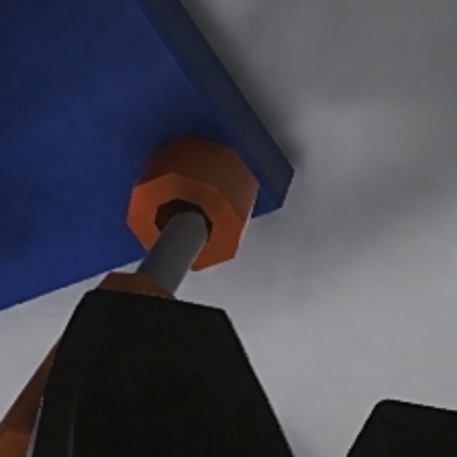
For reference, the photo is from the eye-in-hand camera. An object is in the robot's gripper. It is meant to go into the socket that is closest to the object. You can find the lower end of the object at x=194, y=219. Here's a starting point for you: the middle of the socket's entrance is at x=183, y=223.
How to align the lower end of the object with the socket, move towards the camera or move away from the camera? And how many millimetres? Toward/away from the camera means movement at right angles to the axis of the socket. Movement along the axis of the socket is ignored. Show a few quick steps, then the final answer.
Leading end at x=194, y=219, socket at x=183, y=223
Gap along the axis ≈ 2.8 mm
Pushed straight in, it lands at x=199, y=209
Its miss has a component of 19.2 px towards the camera
Scale that way ≈ 4.42 px/mm
Offset = 19.2 / 4.42 = 4.3 mm
So: 4.3 mm away
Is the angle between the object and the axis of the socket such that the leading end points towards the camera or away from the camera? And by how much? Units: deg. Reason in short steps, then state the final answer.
If it were straight, the object would be seen about 41° from end-on
It's seen about 35° from end-on
Its rear end leans 41 - 35 = 6° towards the camera, so its leading end points away from the camera
So: 6° away
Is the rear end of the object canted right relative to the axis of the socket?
no
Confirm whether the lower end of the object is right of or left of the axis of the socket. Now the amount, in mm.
1.5 mm right
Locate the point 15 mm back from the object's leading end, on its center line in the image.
x=165, y=265
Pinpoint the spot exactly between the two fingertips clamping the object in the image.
x=116, y=382
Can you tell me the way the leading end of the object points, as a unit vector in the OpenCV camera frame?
[0.34, -0.48, 0.81]
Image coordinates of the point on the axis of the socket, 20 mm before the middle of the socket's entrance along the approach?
x=148, y=298
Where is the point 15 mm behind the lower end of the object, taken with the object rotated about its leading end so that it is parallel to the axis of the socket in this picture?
x=169, y=276
